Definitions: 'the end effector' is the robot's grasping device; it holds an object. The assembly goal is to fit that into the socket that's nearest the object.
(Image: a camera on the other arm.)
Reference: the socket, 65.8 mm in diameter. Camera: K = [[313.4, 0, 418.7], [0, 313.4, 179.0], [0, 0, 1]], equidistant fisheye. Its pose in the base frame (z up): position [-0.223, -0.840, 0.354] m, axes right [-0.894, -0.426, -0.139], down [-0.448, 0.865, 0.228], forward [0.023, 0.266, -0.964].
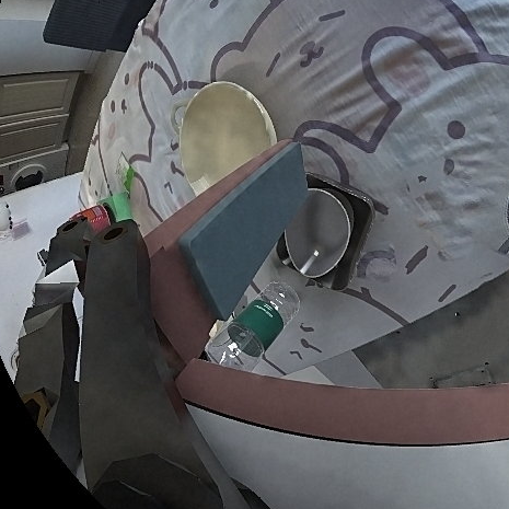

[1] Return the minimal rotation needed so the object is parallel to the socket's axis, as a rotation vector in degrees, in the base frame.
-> [1, 2, 0]
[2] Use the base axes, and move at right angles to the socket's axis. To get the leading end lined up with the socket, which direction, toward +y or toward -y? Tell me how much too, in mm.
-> Hard to tell from this view: probably between 5.0 mm -y and 8.0 mm +y. I'd look again from closer, or from another side.
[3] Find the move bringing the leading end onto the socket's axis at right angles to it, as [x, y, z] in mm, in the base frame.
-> [-9.1, 4.4, 0.0]
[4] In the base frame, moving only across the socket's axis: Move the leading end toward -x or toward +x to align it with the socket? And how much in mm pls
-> Hard to tell from this view: somewhere between 18.0 mm -x and 2.0 mm -x. I'd look again from closer, or from another side.
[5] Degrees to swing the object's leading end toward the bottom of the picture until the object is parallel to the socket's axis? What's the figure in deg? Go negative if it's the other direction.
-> 2
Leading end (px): (103, 217)
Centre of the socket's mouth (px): (109, 219)
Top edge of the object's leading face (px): (99, 204)
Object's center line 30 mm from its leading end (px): (93, 222)
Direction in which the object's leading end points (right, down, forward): [0.12, -0.25, 0.96]
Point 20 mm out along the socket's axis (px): (103, 222)
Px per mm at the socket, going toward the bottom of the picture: 0.4
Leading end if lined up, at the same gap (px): (105, 221)
